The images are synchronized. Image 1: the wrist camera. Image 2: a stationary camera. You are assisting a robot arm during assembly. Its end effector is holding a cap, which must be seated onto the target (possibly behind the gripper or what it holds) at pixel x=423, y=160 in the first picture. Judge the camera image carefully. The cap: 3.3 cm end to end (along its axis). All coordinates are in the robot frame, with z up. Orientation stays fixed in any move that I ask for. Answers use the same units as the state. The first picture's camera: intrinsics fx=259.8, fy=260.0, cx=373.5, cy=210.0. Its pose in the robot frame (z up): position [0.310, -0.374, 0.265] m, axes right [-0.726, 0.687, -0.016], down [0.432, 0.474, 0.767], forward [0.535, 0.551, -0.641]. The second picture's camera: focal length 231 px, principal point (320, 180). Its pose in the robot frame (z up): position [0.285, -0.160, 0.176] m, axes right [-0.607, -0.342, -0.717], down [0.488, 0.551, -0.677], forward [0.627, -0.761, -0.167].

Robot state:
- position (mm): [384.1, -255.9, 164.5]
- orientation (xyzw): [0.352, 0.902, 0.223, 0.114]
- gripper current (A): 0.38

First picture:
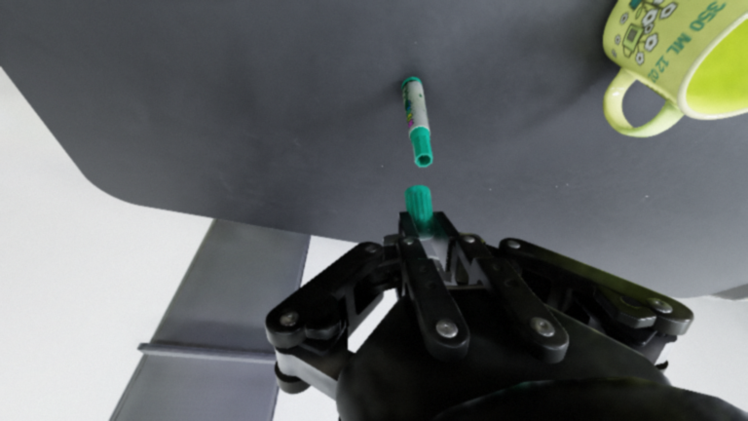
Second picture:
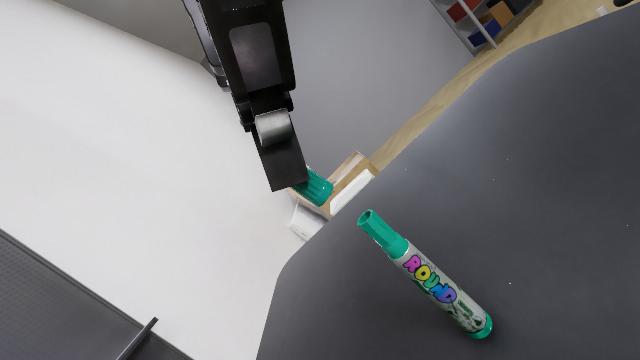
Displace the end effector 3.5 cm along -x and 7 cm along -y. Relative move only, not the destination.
[-35.0, -70.0, 0.0]

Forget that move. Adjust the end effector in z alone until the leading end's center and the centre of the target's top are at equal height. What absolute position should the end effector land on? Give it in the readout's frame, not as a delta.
[384.1, -255.9, 138.5]
